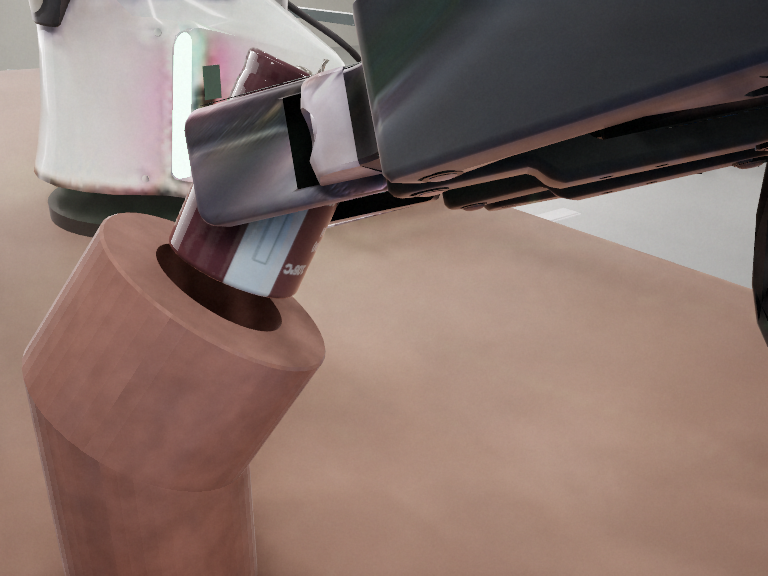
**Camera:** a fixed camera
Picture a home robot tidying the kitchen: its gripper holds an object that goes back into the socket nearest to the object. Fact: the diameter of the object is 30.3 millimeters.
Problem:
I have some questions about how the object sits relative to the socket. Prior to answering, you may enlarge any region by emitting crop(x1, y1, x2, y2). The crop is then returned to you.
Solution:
crop(50, 0, 510, 460)
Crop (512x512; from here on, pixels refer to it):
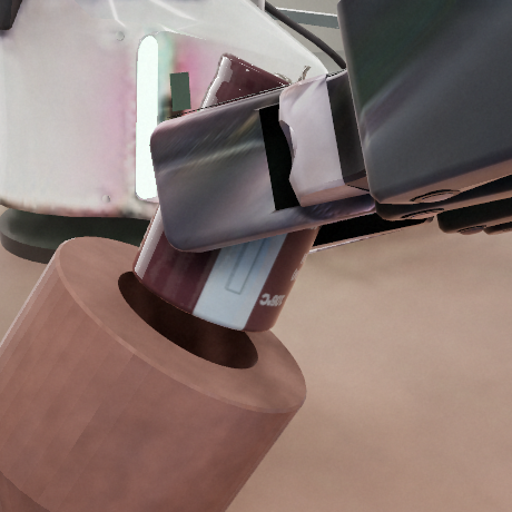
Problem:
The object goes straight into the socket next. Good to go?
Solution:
No. Tilt the object's rear end 9° to the right and 3° nearer to the camera, pivoting on its leading end. Then push it straight in.
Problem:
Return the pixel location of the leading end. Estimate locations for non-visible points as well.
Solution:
(203, 298)
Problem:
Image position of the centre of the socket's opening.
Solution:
(190, 318)
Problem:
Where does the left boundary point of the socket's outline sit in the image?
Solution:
(121, 274)
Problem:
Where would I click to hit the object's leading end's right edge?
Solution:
(272, 329)
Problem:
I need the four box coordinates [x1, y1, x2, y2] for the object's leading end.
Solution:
[130, 263, 272, 334]
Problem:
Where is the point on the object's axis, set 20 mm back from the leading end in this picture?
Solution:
(243, 208)
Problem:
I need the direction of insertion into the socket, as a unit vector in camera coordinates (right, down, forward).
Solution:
[-0.57, 0.79, 0.22]
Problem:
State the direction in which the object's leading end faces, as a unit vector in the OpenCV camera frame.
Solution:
[-0.44, 0.88, 0.20]
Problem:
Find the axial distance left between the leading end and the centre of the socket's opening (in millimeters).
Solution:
5.1
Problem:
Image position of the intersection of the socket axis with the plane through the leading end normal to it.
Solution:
(203, 298)
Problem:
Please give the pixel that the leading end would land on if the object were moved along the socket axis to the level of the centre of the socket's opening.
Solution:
(190, 318)
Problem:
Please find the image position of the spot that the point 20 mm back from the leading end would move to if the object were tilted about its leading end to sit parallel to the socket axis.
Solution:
(257, 216)
